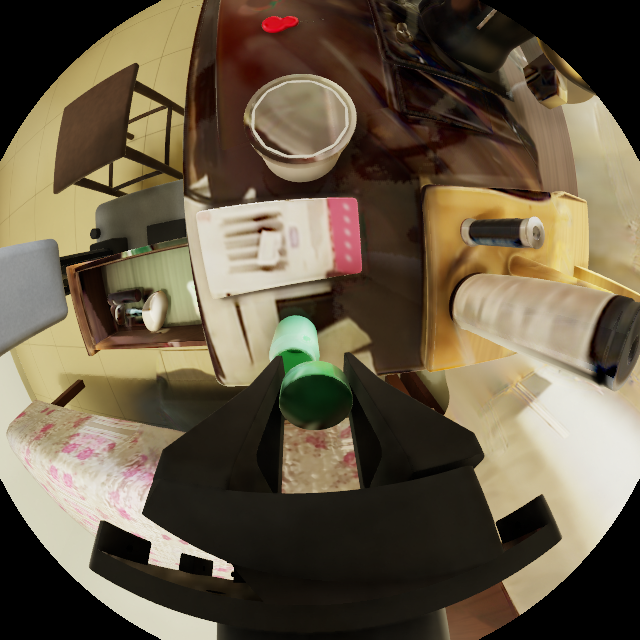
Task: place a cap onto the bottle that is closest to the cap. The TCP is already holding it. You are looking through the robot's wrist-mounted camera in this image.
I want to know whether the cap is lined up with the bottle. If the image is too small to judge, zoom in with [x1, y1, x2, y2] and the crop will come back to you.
[260, 300, 390, 430]
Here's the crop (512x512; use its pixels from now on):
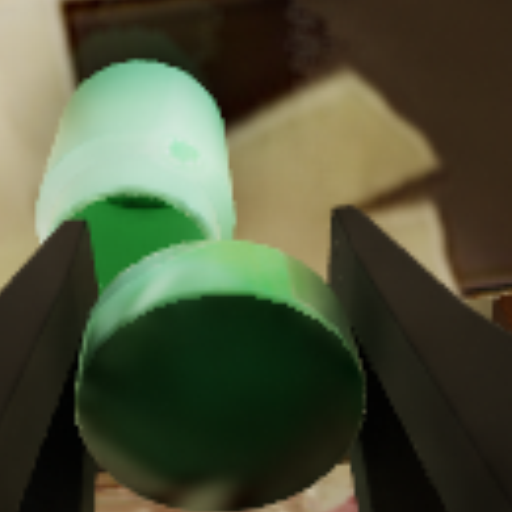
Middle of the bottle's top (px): (131, 267)
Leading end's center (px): (217, 352)
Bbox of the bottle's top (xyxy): [41, 186, 222, 342]
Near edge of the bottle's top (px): (130, 185)
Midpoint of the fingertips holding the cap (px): (211, 251)
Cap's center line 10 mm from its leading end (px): (221, 409)
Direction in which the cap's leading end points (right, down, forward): [-0.06, -0.34, 0.94]
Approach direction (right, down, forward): [-0.06, -0.33, 0.94]
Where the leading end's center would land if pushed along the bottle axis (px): (208, 233)
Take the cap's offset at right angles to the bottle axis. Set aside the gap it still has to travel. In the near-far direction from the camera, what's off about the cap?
It's too near the camera.
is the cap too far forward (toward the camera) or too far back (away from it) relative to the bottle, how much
too far forward, 5.5 mm
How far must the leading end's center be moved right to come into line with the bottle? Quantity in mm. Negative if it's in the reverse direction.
-10.4
